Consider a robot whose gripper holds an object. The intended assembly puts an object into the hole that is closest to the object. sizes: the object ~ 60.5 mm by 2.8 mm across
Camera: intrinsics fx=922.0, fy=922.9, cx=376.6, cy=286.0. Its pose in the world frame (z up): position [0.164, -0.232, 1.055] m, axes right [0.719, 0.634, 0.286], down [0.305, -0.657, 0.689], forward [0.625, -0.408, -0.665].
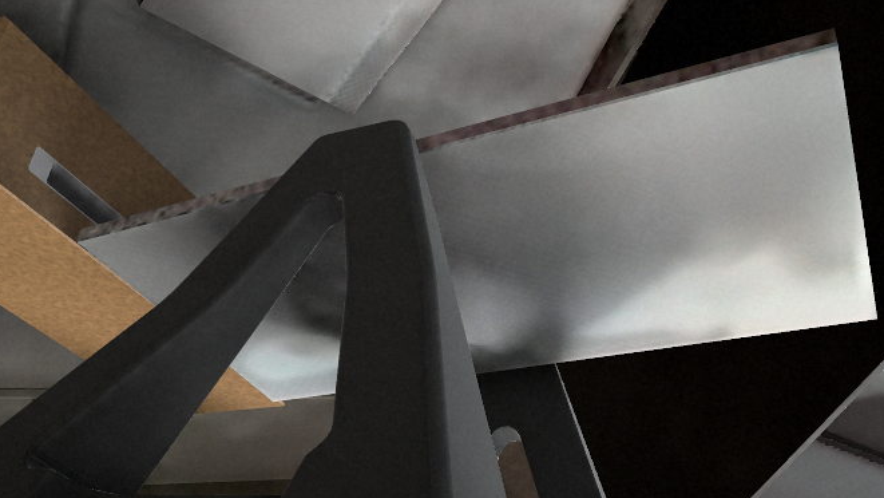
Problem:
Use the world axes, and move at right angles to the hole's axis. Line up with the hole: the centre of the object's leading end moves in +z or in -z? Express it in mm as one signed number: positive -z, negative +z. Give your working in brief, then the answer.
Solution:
Move down in the image ≈ -11.1 mm, along [0.43, -0.55, 0.71]
Move away from the camera ≈ -0.3 mm, along [0.85, 0.00, -0.52]
z: -11.1 × 0.71 + -0.3 × -0.52 = -7.7 mm
Answer: 7.7
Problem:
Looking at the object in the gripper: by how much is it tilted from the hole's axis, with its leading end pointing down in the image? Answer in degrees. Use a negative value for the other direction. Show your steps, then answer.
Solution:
Leading end at (188, 325)
50 mm back along its center line: (428, 279)
If it were straight, that would be at (426, 290)
The difference has a component of 9.6 px up in the image
At about 6.08 px/mm, that's 9.6 / 6.08 = 1.6 mm
Its back end leans asin(1.6 / 50) = 2° that way, so its leading end points down in the image
Answer: 2
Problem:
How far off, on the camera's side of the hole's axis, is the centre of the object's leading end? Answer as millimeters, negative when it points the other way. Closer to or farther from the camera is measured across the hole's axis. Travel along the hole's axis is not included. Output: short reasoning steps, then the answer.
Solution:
Leading end at (188, 325), hole at (168, 269)
Gap along the axis ≈ 2.2 mm
Pushed straight in, it lands at (179, 326)
Its miss has a component of 1.0 px away from the camera
Scale that way ≈ 3.49 px/mm
Offset = 1.0 / 3.49 = 0.3 mm
Answer: -0.3
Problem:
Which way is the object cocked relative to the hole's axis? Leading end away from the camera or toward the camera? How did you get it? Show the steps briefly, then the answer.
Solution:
If it were straight, the object would be seen about 50° from end-on
It's seen about 52° from end-on
Its back end leans 52 - 50 = 2° away from the camera, so its leading end points toward the camera
Answer: toward
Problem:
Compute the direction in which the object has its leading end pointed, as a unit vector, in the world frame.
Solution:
[-0.31, -0.85, -0.43]
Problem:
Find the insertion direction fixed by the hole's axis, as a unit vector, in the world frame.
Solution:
[-0.29, -0.83, -0.47]
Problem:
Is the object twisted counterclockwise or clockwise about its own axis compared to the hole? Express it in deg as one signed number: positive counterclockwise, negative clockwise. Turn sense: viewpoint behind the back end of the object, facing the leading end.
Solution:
-1
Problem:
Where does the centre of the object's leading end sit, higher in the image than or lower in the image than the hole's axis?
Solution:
lower
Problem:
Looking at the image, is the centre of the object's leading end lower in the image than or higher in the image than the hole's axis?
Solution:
lower
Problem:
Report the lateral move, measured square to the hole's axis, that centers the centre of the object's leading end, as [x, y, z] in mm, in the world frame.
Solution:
[-5.1, 6.1, -7.7]
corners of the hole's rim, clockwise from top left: (54, 160), (262, 336), (258, 354), (45, 182)
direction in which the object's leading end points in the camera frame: [-0.88, 0.17, 0.44]
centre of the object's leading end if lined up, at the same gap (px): (177, 267)
